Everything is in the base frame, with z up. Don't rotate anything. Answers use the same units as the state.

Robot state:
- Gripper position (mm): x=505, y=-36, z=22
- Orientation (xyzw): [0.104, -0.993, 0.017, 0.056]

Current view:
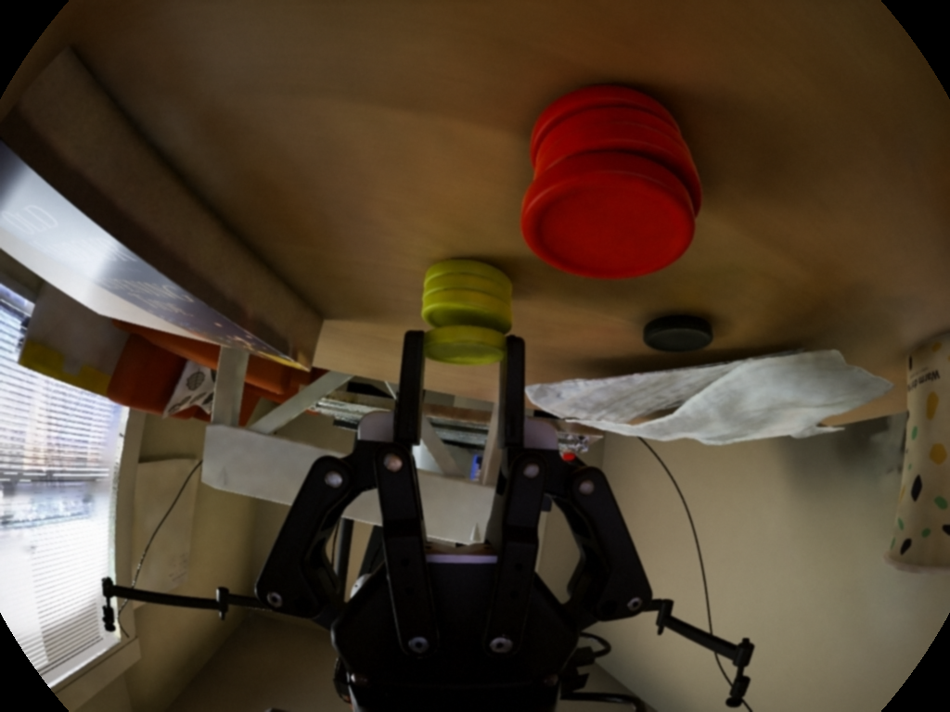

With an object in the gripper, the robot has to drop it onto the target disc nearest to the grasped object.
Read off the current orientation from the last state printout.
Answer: [0.104, -0.993, 0.017, 0.056]

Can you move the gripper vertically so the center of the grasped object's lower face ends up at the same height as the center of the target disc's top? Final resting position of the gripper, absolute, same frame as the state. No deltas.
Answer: x=505, y=-36, z=18
